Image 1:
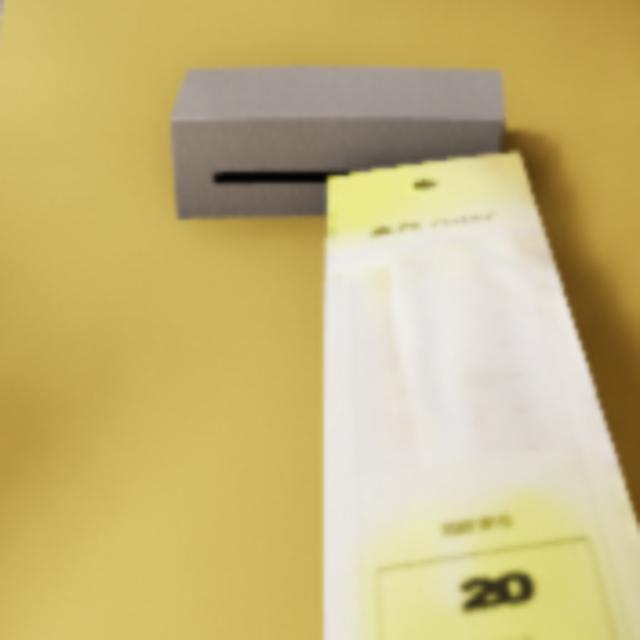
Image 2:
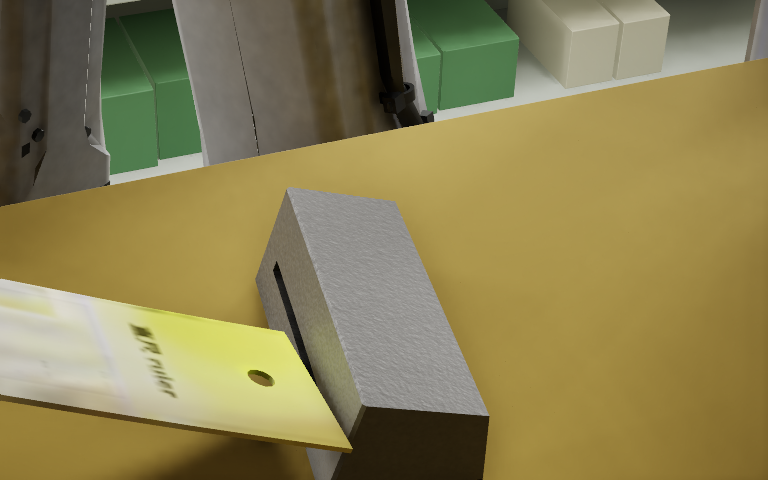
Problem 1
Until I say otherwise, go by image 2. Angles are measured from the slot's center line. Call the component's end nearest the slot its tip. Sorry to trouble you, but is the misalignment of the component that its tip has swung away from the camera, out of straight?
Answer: Yes
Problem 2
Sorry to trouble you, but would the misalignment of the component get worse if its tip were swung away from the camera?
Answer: Yes
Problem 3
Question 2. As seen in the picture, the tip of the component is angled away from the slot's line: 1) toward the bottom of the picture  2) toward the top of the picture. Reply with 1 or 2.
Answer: 1
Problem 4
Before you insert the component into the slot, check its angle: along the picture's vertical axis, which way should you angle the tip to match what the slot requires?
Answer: Up
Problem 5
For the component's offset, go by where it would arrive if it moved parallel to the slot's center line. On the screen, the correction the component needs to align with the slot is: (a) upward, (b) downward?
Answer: (a) upward
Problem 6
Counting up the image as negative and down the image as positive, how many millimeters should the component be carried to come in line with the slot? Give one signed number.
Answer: -11.1 mm
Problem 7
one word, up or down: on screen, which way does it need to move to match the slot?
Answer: up
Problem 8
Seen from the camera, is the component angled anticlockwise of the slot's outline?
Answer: Yes
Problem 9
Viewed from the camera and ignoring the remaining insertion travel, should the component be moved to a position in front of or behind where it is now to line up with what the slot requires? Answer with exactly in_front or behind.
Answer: behind
